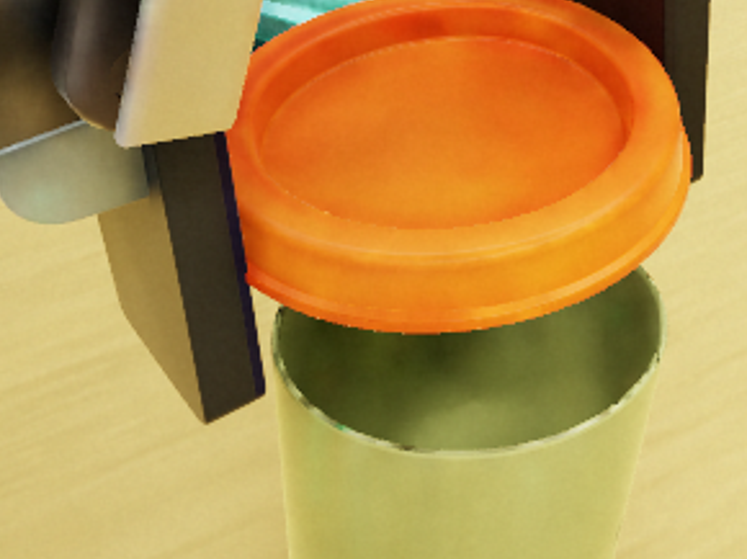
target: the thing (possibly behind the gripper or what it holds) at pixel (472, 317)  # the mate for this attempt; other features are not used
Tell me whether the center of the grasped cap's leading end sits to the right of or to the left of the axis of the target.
left

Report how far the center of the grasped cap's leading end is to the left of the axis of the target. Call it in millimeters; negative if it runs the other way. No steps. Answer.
2

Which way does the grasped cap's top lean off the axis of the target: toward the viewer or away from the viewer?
toward

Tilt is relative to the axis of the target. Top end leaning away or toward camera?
toward

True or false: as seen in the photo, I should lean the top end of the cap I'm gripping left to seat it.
False

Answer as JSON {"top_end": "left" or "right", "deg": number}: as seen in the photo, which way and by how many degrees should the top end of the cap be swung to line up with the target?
{"top_end": "right", "deg": 2}

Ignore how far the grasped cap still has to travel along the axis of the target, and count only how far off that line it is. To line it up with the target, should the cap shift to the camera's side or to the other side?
the other side

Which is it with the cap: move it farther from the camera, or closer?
Move it farther from the camera, 3 mm.
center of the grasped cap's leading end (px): (450, 163)
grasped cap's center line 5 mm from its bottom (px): (448, 124)
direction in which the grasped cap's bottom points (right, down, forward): [0.00, 0.87, 0.50]
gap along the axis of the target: 21 mm
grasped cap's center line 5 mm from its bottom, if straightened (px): (449, 121)
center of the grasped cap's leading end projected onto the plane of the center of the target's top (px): (455, 332)
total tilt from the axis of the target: 6 degrees
